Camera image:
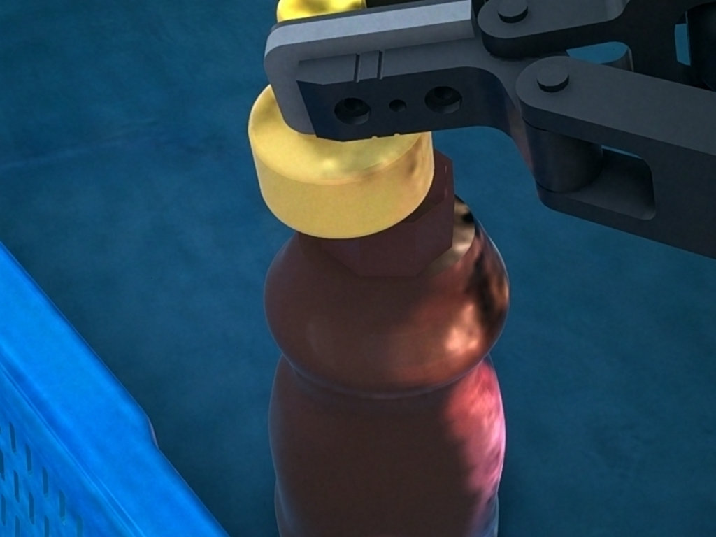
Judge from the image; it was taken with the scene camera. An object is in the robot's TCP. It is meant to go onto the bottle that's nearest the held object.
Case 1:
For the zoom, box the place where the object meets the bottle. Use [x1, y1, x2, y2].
[250, 0, 690, 440]
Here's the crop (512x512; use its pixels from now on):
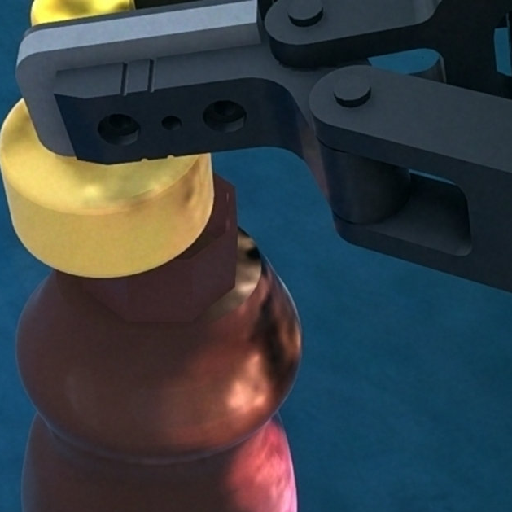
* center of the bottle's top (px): [160, 209]
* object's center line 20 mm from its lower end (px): [100, 122]
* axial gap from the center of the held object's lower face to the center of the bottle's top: 5.7 mm
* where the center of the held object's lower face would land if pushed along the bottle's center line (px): [113, 230]
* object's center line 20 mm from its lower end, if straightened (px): [110, 121]
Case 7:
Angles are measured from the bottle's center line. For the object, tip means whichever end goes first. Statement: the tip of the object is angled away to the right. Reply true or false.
true
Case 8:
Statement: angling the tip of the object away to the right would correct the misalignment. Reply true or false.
false
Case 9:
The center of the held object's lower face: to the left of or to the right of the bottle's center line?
left
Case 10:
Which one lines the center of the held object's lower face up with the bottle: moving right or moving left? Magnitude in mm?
8.3 mm right
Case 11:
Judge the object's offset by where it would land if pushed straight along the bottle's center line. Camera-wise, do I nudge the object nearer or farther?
farther
